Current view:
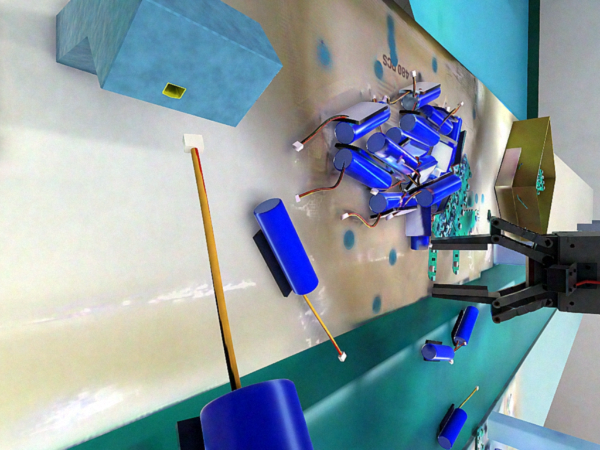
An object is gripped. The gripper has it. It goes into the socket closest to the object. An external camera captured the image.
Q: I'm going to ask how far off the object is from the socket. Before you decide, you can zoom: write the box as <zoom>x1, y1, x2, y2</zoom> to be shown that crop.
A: <zoom>100, 10, 310, 220</zoom>
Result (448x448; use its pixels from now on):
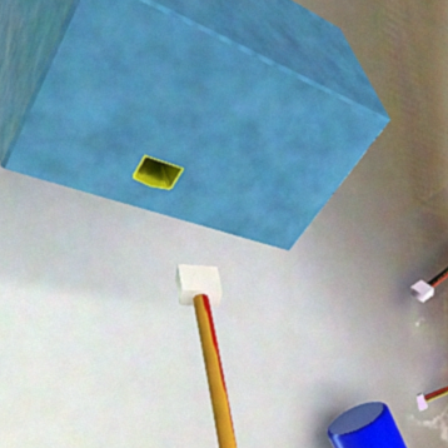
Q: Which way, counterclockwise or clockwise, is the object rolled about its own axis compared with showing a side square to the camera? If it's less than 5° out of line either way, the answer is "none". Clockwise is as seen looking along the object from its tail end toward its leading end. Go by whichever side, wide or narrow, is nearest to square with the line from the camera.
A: Clockwise
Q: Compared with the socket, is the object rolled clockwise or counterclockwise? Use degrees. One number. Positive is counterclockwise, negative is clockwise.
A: 20
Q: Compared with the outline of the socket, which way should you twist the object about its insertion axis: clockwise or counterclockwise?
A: Twist it clockwise.
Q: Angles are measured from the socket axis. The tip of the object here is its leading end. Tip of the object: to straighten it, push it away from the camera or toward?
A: Toward
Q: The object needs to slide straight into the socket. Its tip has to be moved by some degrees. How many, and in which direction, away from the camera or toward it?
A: 8 degrees, toward the camera.
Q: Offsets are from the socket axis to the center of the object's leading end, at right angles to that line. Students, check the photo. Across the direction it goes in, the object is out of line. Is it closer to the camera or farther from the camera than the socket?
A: Closer
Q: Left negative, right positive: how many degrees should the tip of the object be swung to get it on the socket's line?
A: -5°
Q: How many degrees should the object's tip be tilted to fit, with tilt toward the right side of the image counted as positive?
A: -5°
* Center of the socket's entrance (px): (157, 174)
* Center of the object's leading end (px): (195, 273)
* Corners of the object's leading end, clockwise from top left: (177, 262), (216, 265), (213, 284), (174, 281)
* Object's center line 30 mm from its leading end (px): (231, 431)
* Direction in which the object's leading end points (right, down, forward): [-0.31, -0.79, 0.53]
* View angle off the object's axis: 41°
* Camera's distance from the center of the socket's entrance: 14.8 cm
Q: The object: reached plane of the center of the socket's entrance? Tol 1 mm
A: No
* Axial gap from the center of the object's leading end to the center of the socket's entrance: 28.1 mm
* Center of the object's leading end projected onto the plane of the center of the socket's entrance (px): (148, 143)
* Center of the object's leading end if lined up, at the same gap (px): (203, 301)
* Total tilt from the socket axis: 9°
